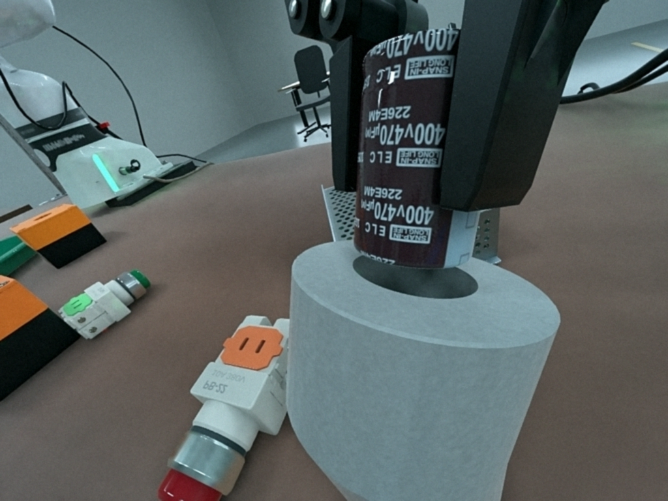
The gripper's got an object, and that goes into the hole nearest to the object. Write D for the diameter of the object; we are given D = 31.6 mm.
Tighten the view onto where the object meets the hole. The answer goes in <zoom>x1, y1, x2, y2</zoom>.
<zoom>240, 40, 640, 440</zoom>
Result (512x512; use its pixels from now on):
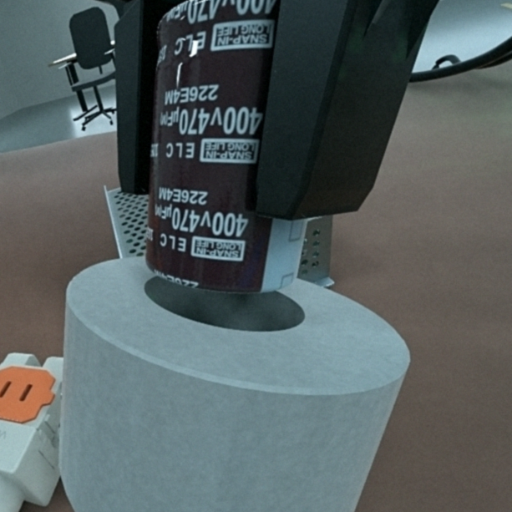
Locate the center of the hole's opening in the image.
(220, 295)
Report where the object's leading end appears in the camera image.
(216, 269)
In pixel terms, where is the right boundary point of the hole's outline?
(303, 311)
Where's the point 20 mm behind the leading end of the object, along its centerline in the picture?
(227, 175)
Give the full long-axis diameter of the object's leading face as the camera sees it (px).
151
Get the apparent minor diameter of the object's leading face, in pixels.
42
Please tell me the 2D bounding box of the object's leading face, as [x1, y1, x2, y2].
[145, 251, 295, 295]
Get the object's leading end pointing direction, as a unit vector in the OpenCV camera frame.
[-0.03, 0.95, 0.30]
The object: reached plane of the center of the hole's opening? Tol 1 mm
no
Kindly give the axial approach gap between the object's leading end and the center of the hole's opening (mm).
5.6
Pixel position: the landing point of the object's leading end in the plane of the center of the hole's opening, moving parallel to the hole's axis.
(212, 293)
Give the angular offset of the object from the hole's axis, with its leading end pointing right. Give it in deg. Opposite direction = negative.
3.0
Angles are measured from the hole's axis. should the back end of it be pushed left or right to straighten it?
right
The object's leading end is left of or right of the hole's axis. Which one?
left
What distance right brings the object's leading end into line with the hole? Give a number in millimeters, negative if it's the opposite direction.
1.8
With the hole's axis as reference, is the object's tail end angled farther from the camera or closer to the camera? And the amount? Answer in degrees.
1.4 deg closer
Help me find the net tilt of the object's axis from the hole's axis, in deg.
3.3
